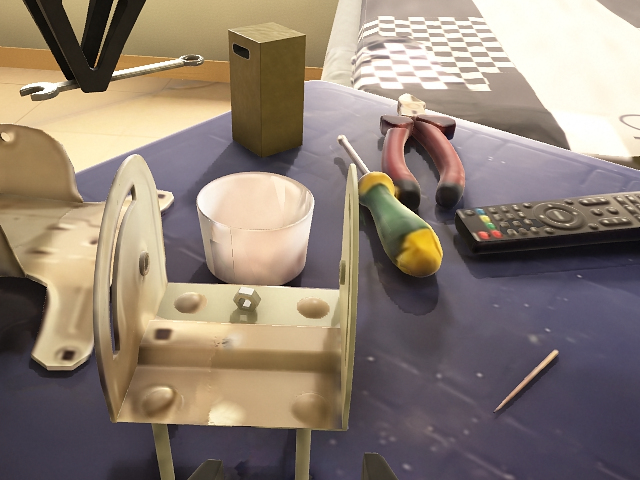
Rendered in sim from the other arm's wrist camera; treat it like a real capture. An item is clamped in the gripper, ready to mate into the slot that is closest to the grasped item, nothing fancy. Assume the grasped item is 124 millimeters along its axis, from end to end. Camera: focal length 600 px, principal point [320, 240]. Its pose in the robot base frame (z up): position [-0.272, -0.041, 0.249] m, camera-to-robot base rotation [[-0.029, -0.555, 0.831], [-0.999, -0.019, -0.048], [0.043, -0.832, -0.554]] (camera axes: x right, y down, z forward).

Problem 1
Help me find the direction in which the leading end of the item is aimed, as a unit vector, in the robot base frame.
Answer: [0.60, -0.80, 0.02]
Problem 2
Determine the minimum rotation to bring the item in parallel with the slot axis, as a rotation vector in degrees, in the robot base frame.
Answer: [1, 1, 1]
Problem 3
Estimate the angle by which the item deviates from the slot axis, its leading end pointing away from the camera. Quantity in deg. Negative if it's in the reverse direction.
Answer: -2
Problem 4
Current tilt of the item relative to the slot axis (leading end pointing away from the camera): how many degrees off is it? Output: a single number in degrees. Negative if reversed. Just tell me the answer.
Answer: -2
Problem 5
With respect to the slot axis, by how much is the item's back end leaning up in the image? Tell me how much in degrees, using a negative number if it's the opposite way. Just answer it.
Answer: -1
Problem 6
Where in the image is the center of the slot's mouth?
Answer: [241, 51]
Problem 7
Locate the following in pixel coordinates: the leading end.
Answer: [202, 58]
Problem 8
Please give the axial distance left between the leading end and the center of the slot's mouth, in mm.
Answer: 32.3
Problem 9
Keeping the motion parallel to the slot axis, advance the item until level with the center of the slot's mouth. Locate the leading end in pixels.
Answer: [241, 51]
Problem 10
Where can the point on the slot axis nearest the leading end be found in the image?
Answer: [203, 58]
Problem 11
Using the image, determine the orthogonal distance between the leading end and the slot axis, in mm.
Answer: 0.2
